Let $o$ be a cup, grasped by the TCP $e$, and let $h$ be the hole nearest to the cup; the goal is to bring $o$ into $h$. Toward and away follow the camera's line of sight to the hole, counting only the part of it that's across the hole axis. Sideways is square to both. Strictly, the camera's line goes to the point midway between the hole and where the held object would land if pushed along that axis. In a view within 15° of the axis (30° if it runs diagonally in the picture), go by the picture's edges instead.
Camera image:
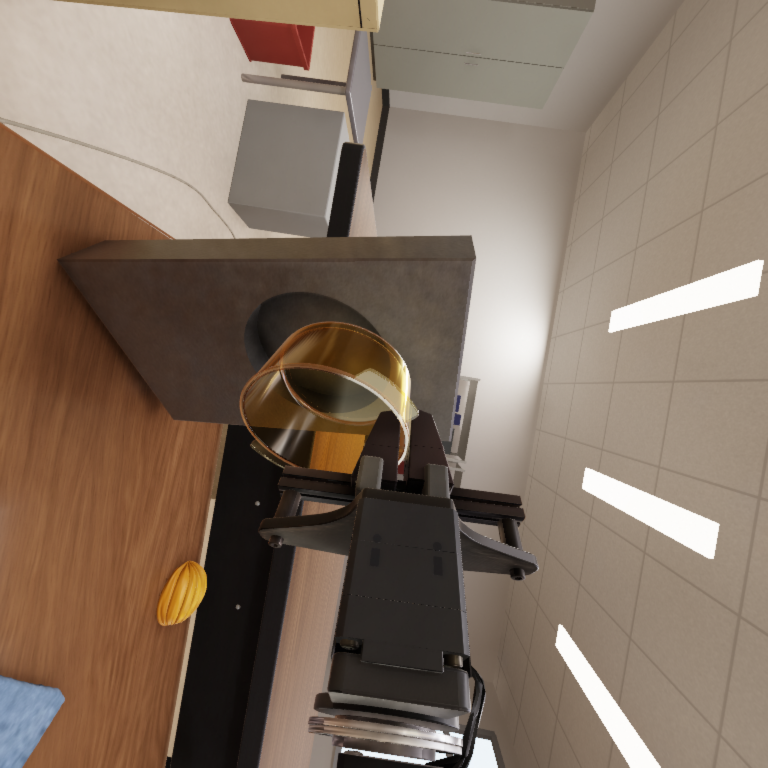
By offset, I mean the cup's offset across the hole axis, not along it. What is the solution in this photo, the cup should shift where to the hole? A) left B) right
A
